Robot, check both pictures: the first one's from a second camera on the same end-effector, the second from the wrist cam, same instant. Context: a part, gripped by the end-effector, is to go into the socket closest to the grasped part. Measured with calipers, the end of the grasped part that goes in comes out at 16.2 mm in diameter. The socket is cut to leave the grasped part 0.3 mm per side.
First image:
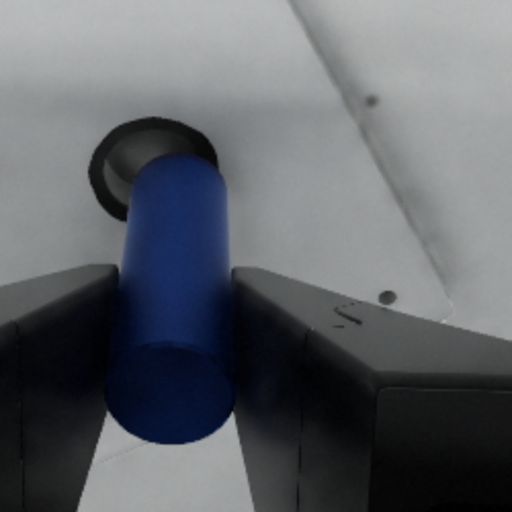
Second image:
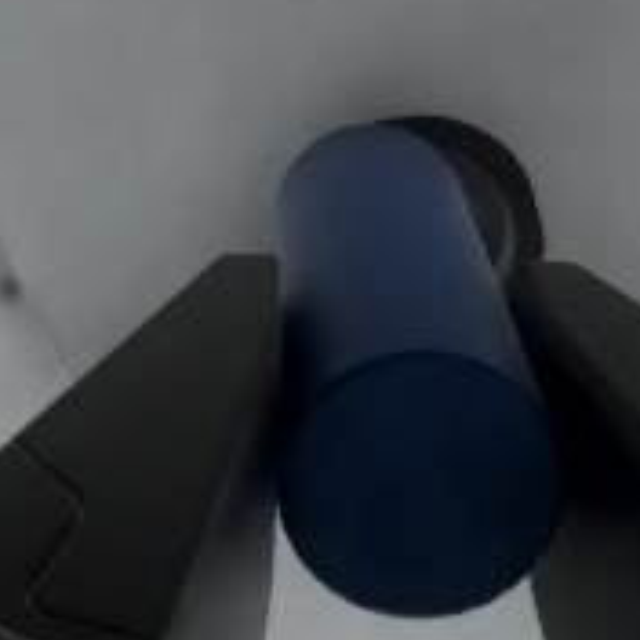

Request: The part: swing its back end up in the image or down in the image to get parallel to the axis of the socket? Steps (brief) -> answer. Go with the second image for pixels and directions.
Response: Leading end at (369, 213)
30 mm back along its center line: (395, 348)
If it were straight, that would be at (370, 314)
The difference has a component of 34.1 px down in the image
At about 14.47 px/mm, that's 34.1 / 14.47 = 2.4 mm
Its back end leans asin(2.4 / 30) = 5° that way, so its leading end points up in the image
Answer: up

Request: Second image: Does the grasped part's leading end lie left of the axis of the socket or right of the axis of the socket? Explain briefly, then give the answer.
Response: Leading end at (369, 213), socket at (416, 240)
Gap along the axis ≈ 2.1 mm
Pushed straight in, it lands at (369, 207)
Its miss has a component of 47.1 px left
Scale that way ≈ 11.52 px/mm
Offset = 47.1 / 11.52 = 4.1 mm
Answer: left

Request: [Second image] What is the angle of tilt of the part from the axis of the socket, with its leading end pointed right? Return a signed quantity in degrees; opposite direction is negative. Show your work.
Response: Leading end at (369, 213)
30 mm back along its center line: (395, 348)
If it were straight, that would be at (370, 314)
The difference has a component of 25.5 px right
At about 14.88 px/mm, that's 25.5 / 14.88 = 1.7 mm
Its back end leans asin(1.7 / 30) = 3° that way, so its leading end points left
Answer: -3

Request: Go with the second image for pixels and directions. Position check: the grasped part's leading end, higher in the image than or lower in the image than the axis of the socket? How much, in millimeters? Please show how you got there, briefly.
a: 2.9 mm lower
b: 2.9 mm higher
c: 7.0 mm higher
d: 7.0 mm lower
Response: Leading end at (369, 213), socket at (416, 240)
Gap along the axis ≈ 2.1 mm
Pushed straight in, it lands at (369, 207)
Its miss has a component of 32.2 px up in the image
Scale that way ≈ 11.28 px/mm
Offset = 32.2 / 11.28 = 2.9 mm
Answer: b
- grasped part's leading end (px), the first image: (179, 193)
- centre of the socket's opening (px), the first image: (154, 173)
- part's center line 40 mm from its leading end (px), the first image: (172, 346)
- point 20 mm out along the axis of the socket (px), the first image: (156, 246)
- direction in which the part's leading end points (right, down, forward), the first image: [0.04, -0.40, 0.92]
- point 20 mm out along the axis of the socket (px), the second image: (424, 305)
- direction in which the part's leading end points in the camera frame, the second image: [0.01, -0.18, 0.98]
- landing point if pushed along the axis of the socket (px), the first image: (178, 186)
